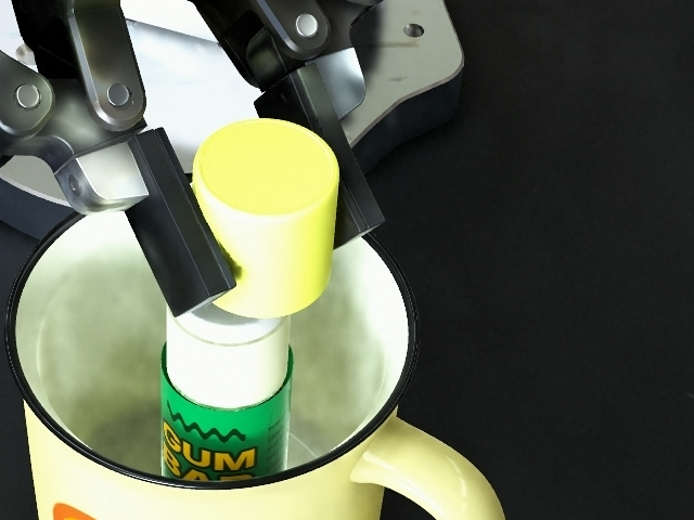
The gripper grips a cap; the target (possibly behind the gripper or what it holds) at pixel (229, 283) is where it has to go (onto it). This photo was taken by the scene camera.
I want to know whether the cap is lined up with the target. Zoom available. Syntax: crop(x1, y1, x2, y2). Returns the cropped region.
crop(150, 160, 440, 450)
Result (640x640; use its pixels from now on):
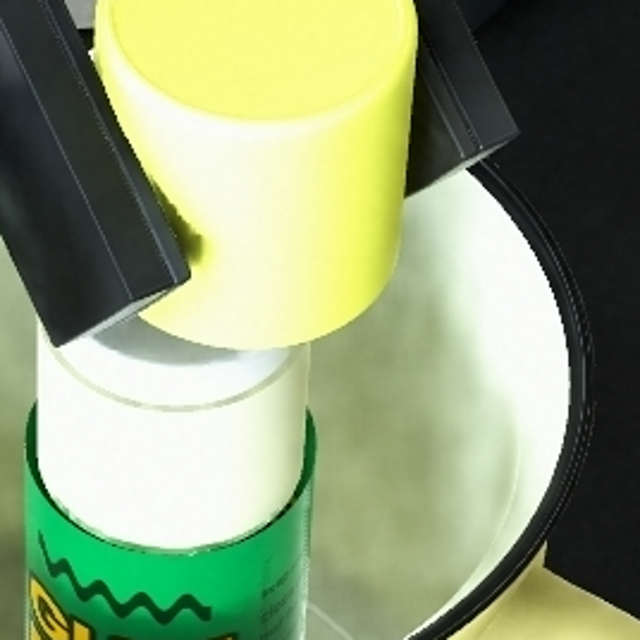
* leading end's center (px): (244, 232)
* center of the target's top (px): (175, 273)
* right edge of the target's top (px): (304, 276)
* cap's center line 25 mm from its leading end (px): (255, 49)
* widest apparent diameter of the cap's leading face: 312 px
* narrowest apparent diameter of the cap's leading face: 229 px
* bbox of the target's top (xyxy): [48, 179, 302, 370]
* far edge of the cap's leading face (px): (247, 120)
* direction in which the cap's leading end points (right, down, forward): [-0.07, 0.68, 0.73]
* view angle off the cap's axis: 42.8 degrees
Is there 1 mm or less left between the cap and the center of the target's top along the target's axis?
no
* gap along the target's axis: 5.2 mm
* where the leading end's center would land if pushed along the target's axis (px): (243, 268)
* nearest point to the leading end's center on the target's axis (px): (176, 236)
